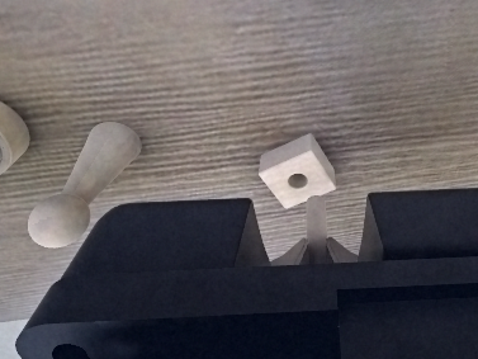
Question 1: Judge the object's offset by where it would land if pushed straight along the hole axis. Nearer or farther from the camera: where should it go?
farther

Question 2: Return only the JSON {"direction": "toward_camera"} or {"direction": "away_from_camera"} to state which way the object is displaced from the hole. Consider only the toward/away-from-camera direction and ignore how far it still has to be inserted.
{"direction": "toward_camera"}

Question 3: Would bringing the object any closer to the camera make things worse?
Yes

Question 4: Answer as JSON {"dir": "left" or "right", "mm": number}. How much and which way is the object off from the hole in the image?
{"dir": "right", "mm": 8}

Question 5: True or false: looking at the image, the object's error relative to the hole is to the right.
True
